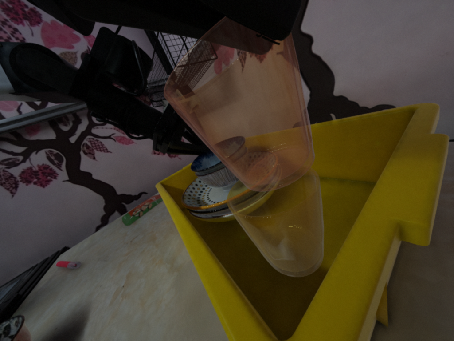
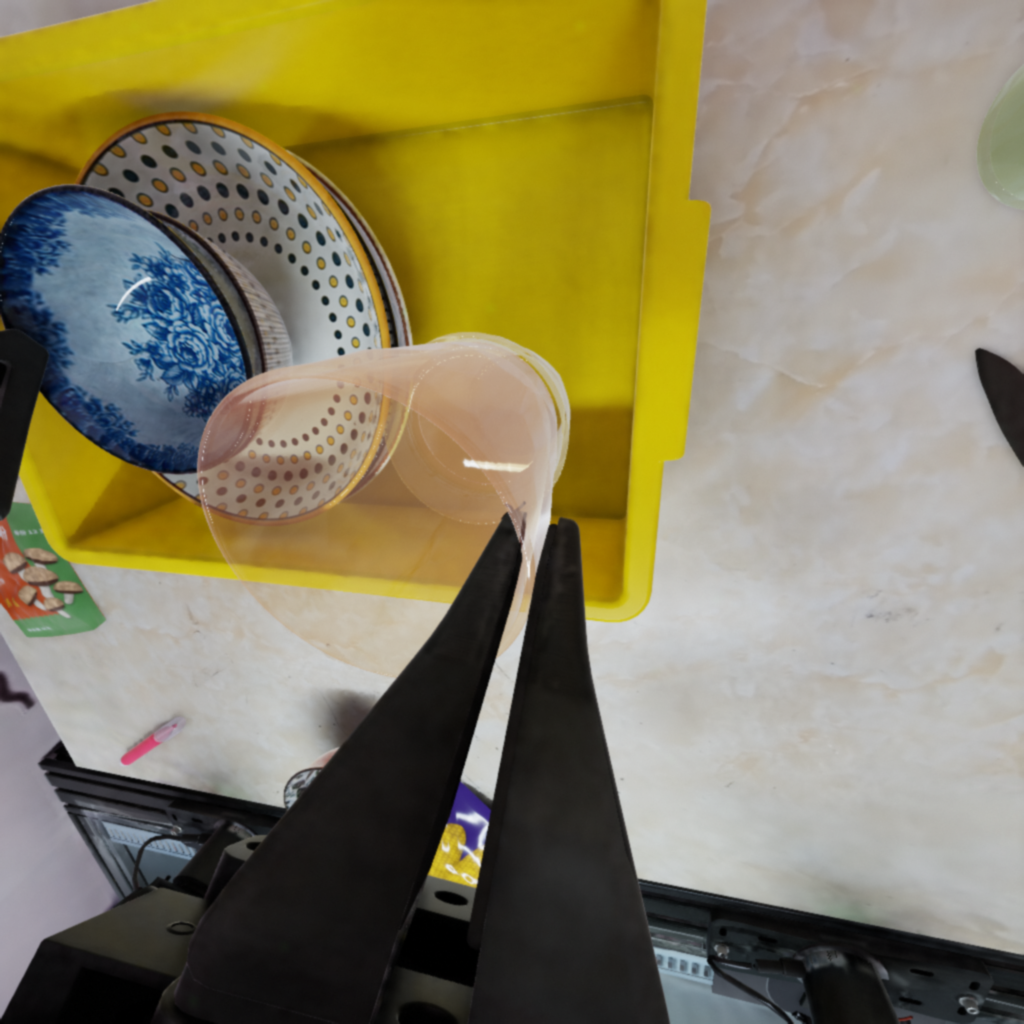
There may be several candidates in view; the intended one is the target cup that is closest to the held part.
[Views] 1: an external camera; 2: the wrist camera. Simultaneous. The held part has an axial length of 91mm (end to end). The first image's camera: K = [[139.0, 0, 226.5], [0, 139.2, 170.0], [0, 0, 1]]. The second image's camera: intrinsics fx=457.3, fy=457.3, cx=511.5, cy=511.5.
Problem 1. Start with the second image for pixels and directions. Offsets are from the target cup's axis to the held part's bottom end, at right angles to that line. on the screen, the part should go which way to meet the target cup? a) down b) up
a
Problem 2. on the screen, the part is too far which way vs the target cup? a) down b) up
b
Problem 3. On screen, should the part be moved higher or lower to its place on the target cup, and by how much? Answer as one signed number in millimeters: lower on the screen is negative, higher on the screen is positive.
-8.4 mm
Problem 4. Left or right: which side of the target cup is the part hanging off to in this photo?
right
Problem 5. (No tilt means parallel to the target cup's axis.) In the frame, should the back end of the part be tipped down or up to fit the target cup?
up
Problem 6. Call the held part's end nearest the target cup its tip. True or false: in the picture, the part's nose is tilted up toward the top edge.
True
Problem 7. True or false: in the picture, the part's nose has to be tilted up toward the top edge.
False
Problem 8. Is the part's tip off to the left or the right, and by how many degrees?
The right, 2°
